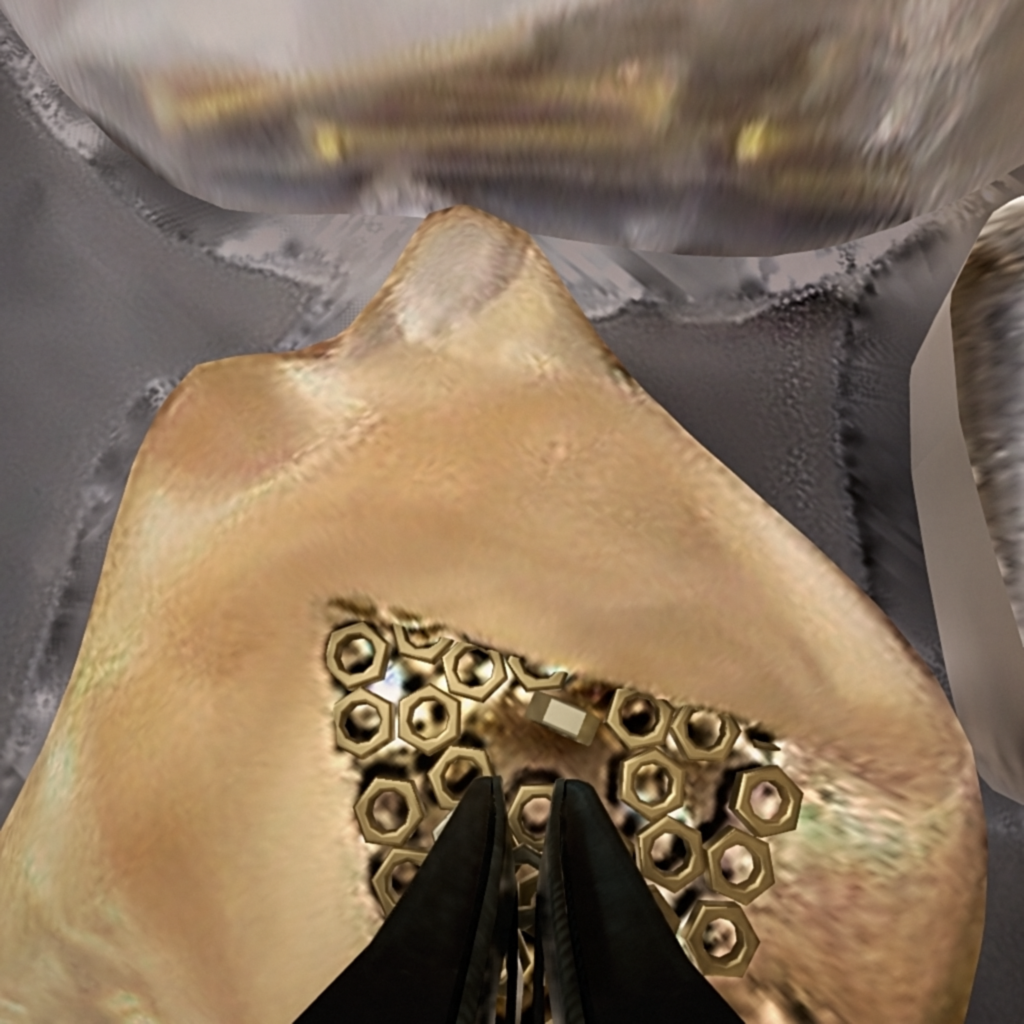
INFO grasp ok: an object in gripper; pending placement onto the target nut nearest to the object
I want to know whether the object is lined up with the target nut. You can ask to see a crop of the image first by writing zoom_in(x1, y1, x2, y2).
zoom_in(400, 664, 760, 1024)
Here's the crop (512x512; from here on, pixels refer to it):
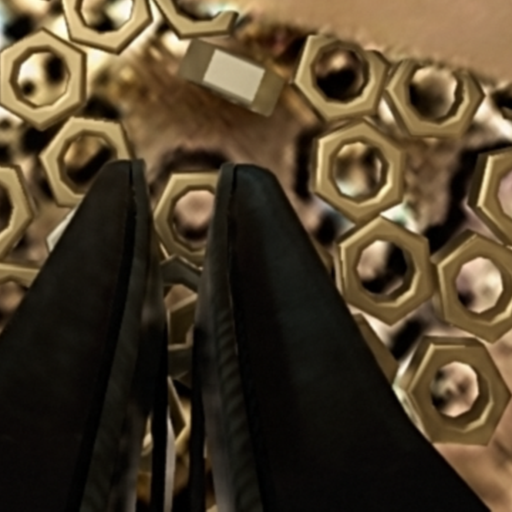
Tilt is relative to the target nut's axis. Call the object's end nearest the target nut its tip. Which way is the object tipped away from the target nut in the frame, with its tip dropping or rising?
dropping
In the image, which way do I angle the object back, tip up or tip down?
Tip up
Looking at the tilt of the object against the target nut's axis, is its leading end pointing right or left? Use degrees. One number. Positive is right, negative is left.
+1.2
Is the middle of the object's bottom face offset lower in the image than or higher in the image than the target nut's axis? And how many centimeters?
0.90 cm higher
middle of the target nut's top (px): (132, 419)
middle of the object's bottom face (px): (175, 312)
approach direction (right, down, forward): [0.00, 0.26, 0.97]
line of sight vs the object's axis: 4.8°
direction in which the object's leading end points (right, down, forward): [0.02, 0.32, 0.95]
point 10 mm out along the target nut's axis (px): (130, 451)
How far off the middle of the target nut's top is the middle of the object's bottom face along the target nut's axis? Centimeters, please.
Unclear when looking along the axis: about 0.00 to 0.80 cm. A side view would settle it.
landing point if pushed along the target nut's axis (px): (174, 304)
